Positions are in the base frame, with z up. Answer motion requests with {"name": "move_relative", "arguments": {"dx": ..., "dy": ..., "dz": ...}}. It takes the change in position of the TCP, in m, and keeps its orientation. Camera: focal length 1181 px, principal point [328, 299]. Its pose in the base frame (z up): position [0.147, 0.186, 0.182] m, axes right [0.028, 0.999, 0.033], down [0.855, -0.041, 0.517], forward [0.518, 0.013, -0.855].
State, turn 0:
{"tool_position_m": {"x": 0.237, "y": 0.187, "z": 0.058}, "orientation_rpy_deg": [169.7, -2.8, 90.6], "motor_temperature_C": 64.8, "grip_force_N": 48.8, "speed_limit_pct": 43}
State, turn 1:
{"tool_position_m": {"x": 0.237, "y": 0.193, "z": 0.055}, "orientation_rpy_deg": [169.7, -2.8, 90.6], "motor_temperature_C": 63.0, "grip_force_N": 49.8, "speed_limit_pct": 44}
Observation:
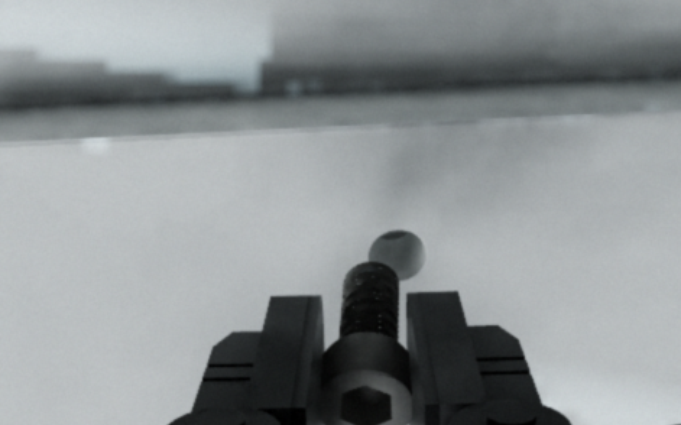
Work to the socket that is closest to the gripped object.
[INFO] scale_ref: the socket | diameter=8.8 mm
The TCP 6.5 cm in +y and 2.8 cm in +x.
{"name": "move_relative", "arguments": {"dx": 0.028, "dy": 0.065, "dz": 0.000}}
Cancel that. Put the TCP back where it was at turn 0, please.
{"name": "move_relative", "arguments": {"dx": 0.000, "dy": -0.006, "dz": 0.003}}
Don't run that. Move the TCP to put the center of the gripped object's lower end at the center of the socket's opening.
{"name": "move_relative", "arguments": {"dx": 0.002, "dy": 0.005, "dz": -0.012}}
